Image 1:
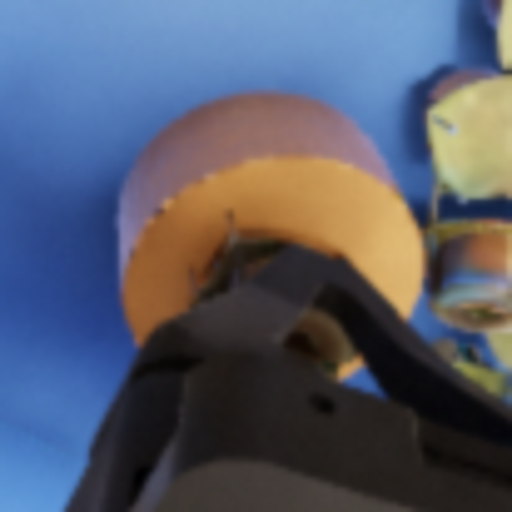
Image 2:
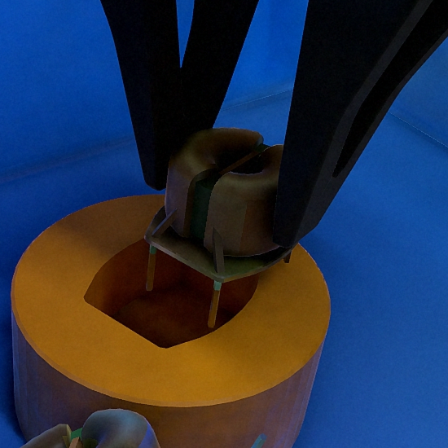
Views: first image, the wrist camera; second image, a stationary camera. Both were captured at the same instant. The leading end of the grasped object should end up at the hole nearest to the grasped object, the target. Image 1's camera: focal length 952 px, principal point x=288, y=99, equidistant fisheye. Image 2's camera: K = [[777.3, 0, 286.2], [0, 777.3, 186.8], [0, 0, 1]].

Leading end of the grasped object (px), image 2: x=220, y=274
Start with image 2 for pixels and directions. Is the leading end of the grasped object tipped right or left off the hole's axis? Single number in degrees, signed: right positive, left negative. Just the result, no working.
0
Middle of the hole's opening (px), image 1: x=276, y=291
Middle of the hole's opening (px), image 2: x=177, y=281
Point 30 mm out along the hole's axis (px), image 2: x=191, y=160
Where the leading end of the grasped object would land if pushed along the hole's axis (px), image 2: x=219, y=281
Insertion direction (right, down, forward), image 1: [-0.17, -0.44, 0.88]
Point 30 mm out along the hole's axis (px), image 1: x=303, y=386
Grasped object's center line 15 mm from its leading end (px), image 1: x=281, y=309
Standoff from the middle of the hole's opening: 2.0 mm
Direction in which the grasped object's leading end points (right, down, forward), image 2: [-0.17, 0.84, 0.52]
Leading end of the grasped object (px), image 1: x=270, y=264
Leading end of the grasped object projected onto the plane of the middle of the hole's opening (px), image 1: x=268, y=258
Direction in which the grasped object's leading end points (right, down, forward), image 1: [-0.16, -0.43, 0.89]
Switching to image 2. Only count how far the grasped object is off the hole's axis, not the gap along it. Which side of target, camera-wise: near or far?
Far.
